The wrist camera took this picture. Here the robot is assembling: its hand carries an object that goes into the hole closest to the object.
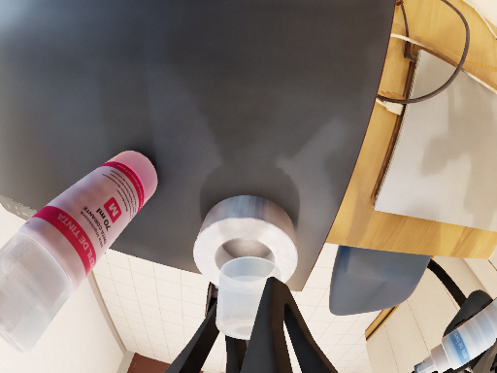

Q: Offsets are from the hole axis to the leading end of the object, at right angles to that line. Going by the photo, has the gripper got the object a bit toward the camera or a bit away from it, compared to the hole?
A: A bit toward the camera, 4 mm.

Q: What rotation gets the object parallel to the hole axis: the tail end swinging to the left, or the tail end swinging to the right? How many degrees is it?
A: left, 4 degrees

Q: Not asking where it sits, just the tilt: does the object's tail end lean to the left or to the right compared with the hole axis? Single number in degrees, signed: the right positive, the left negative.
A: 4

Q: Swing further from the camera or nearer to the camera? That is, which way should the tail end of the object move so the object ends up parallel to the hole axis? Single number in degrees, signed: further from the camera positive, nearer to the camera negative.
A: -10

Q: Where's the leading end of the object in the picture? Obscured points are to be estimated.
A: (250, 274)

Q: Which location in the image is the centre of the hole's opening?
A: (244, 261)

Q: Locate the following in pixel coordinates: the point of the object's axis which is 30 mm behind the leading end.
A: (249, 322)

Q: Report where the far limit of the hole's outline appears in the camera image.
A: (242, 281)

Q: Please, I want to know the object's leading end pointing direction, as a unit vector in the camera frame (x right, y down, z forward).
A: [0.03, -0.58, 0.81]

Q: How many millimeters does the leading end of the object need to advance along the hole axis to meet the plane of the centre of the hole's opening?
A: 15 mm

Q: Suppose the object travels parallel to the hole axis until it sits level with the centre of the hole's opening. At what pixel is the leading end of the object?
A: (252, 258)

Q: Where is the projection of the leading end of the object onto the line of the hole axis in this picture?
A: (242, 278)
